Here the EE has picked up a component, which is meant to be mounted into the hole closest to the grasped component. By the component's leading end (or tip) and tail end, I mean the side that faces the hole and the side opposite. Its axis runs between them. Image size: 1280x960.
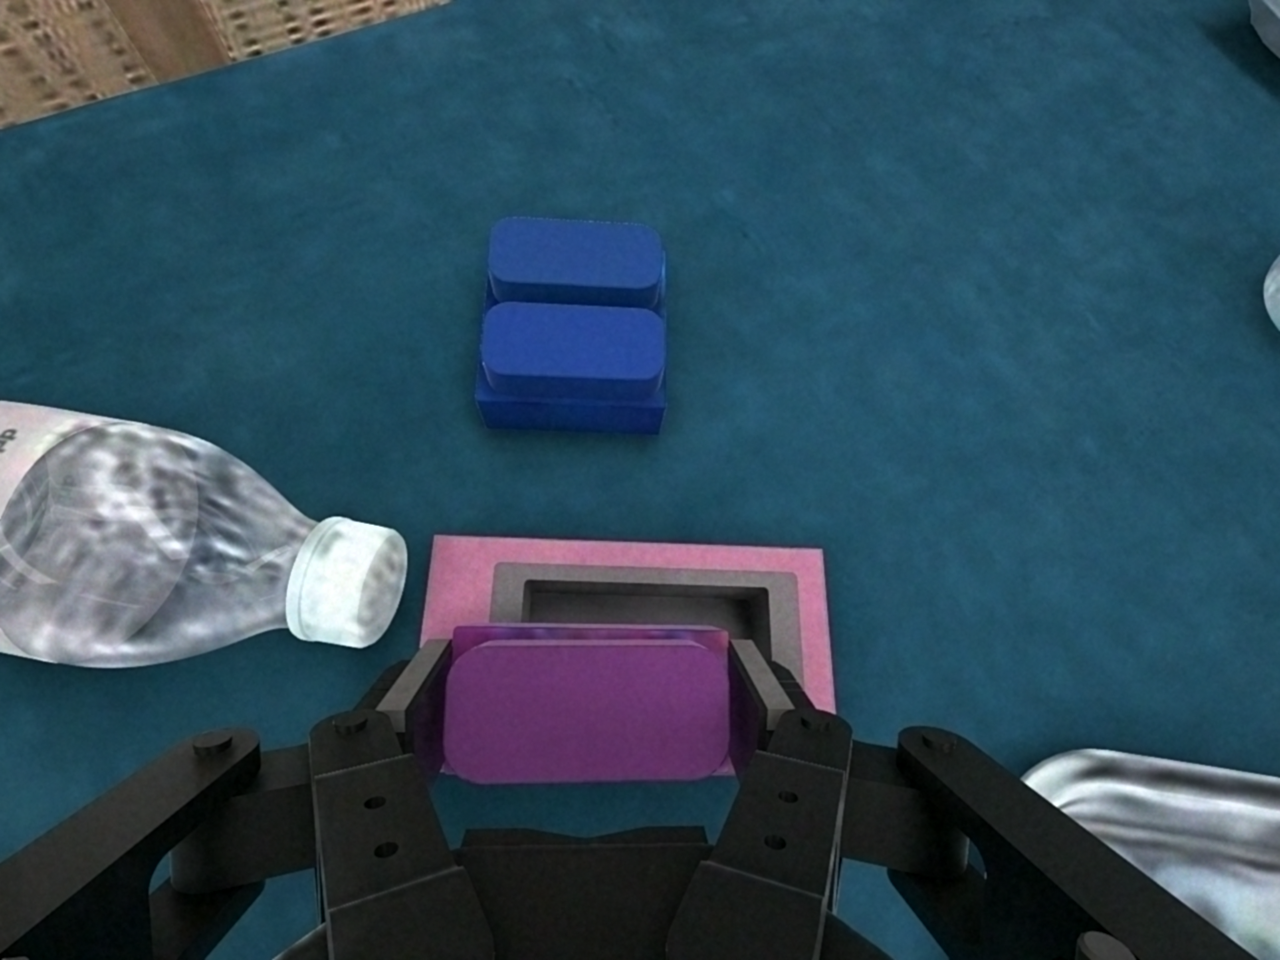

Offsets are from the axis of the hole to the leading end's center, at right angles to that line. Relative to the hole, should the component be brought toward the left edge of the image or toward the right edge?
It should be brought toward the right edge.

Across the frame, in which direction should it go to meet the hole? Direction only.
right

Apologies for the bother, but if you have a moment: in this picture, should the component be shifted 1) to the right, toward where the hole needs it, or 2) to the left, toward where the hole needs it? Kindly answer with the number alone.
1

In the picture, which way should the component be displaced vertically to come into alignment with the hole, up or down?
Up

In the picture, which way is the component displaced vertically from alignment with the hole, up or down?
Down

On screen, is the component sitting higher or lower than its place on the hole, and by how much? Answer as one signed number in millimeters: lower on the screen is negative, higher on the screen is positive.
-9.0 mm

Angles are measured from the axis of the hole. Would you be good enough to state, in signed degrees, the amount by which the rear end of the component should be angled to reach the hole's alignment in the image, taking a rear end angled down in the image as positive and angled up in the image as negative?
-9°
